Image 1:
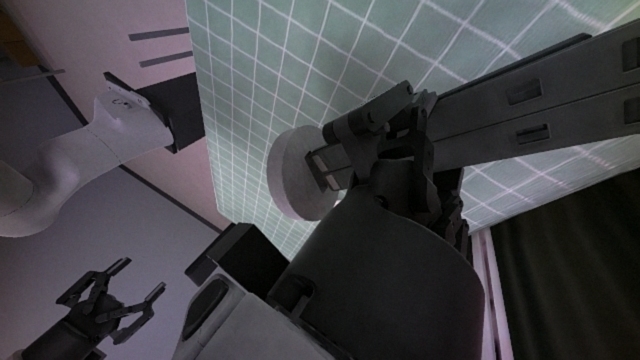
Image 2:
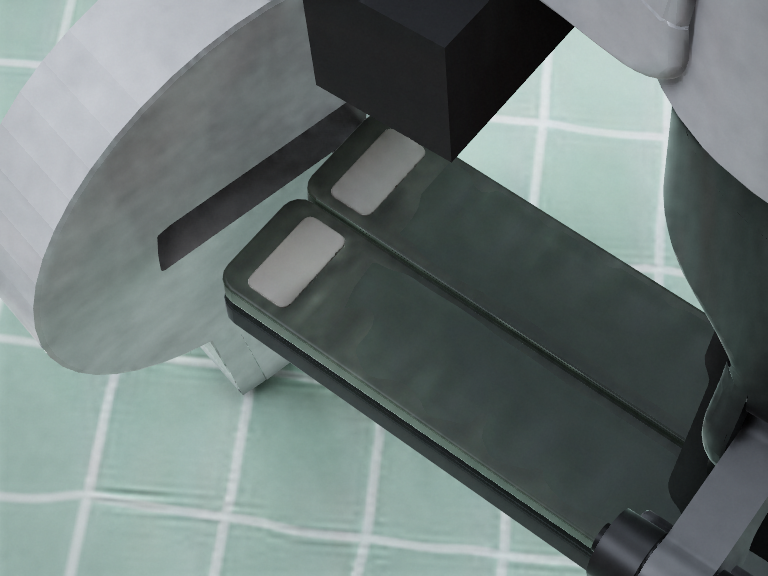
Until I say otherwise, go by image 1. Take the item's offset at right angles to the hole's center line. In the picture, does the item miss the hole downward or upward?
It misses upward in the picture.
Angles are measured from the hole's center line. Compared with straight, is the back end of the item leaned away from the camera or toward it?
Toward the camera
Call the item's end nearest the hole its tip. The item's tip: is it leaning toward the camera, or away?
away
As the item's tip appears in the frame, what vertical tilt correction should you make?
Tip tilted up
